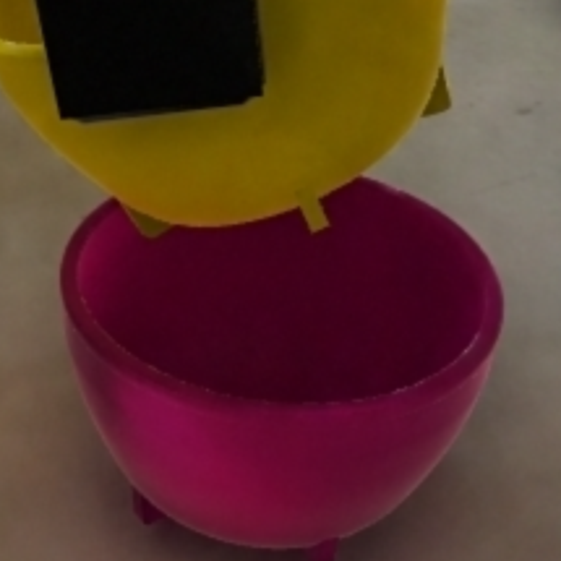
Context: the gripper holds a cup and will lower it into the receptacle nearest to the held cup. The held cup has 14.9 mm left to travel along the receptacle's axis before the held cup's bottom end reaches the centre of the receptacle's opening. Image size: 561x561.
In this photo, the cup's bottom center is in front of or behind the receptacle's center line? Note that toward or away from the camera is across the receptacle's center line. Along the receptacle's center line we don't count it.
behind
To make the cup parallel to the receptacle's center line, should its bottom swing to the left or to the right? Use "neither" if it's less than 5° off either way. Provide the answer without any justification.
left
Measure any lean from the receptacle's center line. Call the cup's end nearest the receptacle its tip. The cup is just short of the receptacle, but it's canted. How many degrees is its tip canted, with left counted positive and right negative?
-25°
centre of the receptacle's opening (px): (280, 268)
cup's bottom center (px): (286, 149)
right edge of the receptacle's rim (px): (487, 288)
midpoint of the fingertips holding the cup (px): (180, 18)
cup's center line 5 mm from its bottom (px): (273, 118)
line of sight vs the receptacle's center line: 56°
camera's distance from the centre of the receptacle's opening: 17.3 cm
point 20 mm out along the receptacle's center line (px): (292, 137)
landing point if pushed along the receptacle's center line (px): (278, 243)
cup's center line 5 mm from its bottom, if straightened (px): (289, 115)
